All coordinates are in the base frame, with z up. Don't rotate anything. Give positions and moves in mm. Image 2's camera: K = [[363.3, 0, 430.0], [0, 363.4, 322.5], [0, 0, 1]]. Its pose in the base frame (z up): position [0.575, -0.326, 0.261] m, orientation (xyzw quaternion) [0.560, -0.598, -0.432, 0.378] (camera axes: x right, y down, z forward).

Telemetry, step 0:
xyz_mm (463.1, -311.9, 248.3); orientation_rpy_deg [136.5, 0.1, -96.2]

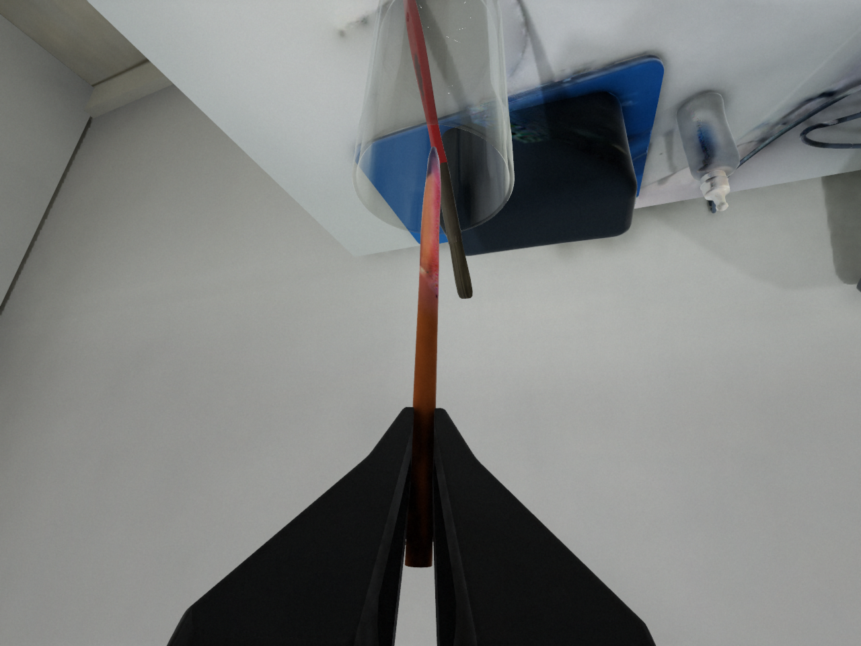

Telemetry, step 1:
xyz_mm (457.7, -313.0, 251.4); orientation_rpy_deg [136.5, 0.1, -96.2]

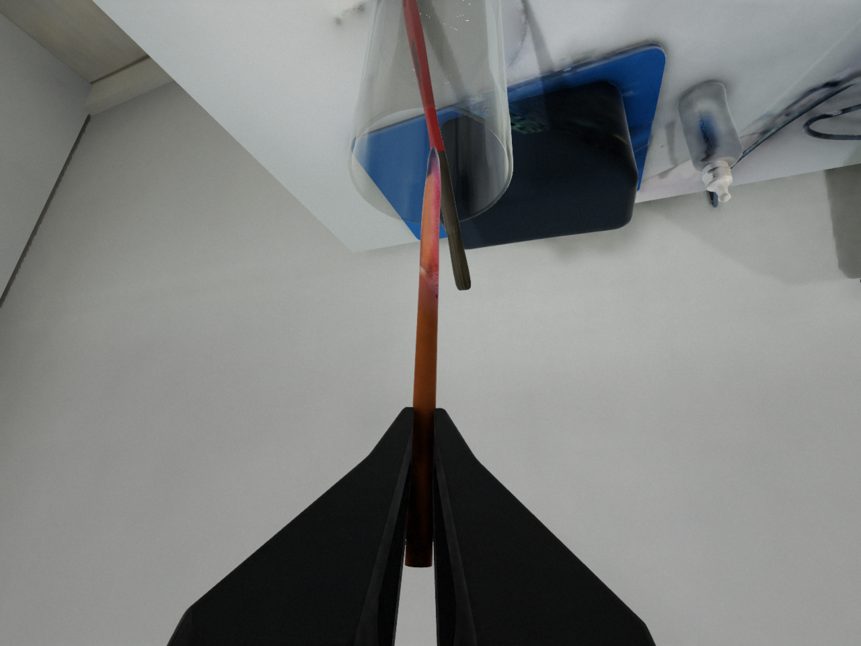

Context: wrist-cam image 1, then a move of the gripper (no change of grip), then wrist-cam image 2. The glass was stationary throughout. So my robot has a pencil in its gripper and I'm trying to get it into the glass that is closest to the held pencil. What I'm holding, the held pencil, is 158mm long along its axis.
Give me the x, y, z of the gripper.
(457.7, -313.0, 251.4)

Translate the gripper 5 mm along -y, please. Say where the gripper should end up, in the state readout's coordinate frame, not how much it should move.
(457.7, -318.0, 251.4)

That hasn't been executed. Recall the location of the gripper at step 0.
(463.1, -311.9, 248.3)
